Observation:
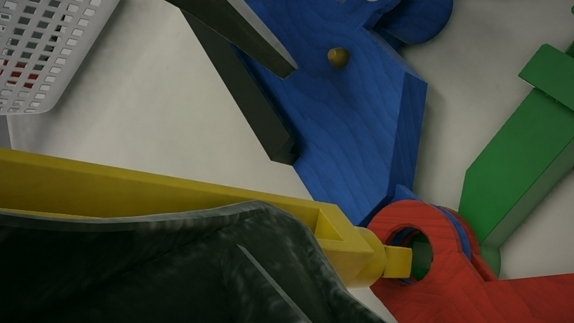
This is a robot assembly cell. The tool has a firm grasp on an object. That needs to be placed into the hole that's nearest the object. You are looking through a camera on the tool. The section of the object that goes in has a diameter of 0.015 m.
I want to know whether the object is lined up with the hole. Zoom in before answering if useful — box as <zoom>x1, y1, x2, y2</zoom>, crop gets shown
<zoom>300, 153, 470, 323</zoom>
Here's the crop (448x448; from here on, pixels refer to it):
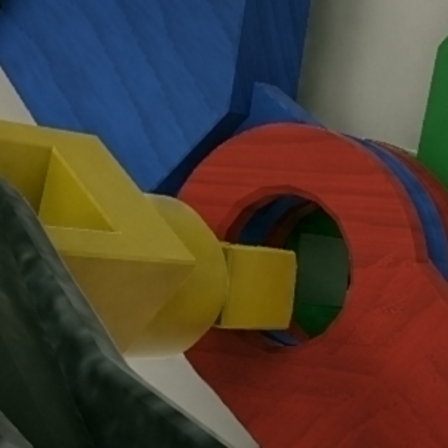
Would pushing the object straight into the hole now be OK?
No. Move the object 2.0 mm toward the top of the picture and 1.8 mm toward the viewer. Then slide it straight in.
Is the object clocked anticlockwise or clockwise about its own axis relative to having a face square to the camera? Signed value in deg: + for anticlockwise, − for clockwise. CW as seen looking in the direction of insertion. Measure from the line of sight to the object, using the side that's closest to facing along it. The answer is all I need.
-5
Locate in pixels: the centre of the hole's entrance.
(278, 268)
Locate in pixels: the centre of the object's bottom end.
(251, 282)
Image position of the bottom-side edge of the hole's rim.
(274, 349)
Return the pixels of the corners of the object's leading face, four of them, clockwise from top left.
(208, 244), (303, 258), (296, 322), (201, 305)
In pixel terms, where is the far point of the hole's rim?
(212, 262)
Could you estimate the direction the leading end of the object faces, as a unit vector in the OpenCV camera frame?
[0.70, 0.16, 0.70]
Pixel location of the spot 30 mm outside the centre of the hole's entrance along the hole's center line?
(126, 253)
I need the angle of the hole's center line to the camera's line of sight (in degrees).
32°
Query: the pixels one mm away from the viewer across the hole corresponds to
7.2
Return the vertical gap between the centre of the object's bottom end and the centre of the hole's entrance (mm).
3.1 mm
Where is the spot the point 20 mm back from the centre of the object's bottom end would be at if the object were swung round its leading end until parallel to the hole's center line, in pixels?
(151, 274)
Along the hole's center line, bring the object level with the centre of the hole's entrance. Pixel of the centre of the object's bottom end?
(265, 283)
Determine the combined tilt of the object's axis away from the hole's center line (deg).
1°
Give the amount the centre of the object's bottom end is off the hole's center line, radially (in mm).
2.6 mm
